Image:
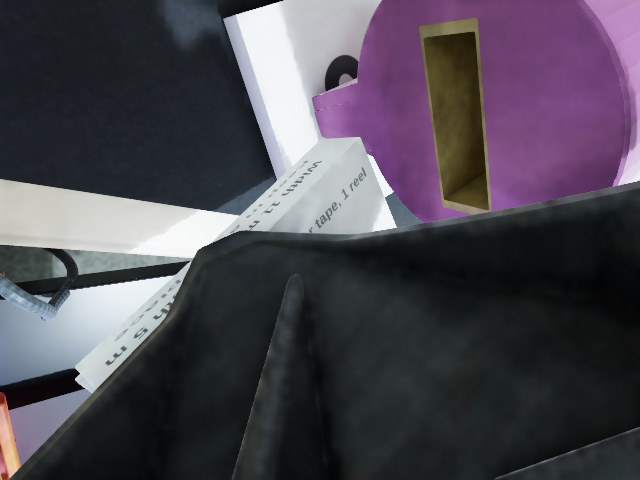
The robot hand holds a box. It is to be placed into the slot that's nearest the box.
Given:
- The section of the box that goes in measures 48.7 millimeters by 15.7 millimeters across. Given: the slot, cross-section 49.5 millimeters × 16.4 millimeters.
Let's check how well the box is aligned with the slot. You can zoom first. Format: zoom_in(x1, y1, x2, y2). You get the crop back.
zoom_in(290, 0, 640, 350)
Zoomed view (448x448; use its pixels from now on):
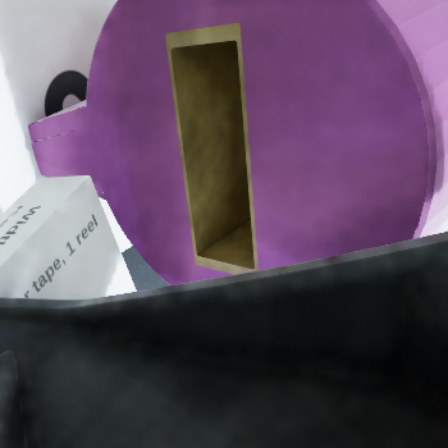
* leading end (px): (100, 259)
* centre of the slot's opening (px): (214, 164)
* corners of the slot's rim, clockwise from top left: (170, 48), (238, 38), (254, 269), (197, 256)
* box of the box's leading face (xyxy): [40, 172, 154, 333]
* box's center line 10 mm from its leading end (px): (79, 284)
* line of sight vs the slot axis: 42.4°
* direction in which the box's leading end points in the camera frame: [0.57, -0.66, 0.49]
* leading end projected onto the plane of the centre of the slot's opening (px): (155, 225)

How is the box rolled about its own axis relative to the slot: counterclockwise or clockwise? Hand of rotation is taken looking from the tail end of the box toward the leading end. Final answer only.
counterclockwise

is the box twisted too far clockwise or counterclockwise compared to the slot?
counterclockwise

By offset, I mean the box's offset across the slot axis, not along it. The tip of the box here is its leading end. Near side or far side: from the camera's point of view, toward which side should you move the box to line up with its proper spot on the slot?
Near side

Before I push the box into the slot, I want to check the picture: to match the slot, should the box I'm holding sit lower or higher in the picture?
higher

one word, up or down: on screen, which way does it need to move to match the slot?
up

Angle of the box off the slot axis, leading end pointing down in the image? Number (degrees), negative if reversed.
-14.5

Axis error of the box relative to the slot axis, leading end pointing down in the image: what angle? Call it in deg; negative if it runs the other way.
-14.5

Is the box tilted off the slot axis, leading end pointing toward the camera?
no
